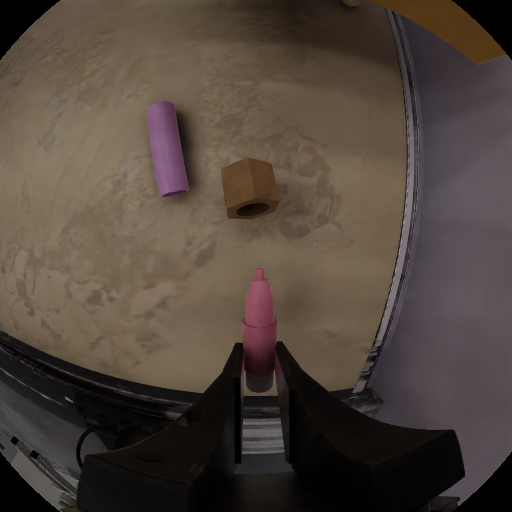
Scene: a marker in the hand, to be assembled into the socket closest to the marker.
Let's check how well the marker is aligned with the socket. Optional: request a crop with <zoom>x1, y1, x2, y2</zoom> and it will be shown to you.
<zoom>170, 170, 360, 360</zoom>
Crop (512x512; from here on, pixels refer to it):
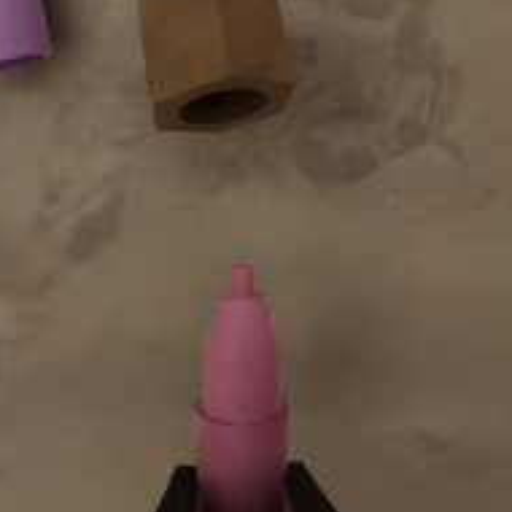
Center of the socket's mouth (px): (223, 107)
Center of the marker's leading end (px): (241, 261)
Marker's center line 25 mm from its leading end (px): (241, 380)
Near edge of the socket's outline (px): (220, 91)
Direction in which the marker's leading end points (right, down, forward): [0.00, -0.99, -0.12]
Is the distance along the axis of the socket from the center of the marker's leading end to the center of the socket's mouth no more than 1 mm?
No
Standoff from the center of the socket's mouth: 28 mm
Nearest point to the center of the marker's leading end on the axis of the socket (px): (250, 253)
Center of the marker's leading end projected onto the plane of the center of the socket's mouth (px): (217, 129)
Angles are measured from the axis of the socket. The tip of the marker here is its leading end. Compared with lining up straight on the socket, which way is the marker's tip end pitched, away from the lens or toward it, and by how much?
Toward the lens, 15°
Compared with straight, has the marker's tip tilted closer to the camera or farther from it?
Closer to the camera.
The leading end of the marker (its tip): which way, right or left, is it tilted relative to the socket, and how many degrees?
Right, 10°
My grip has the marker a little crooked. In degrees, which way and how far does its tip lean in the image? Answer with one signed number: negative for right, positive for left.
-10°
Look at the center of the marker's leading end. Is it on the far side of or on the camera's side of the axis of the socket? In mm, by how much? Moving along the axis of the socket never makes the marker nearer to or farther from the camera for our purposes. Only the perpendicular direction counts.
12 mm to the far side
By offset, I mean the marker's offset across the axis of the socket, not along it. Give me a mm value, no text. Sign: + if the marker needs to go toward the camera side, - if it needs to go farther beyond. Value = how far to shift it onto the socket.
12
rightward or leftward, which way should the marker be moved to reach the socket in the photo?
rightward
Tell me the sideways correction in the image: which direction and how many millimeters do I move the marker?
Right, 2 mm
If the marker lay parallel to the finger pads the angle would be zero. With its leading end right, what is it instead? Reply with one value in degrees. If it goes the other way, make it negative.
+1
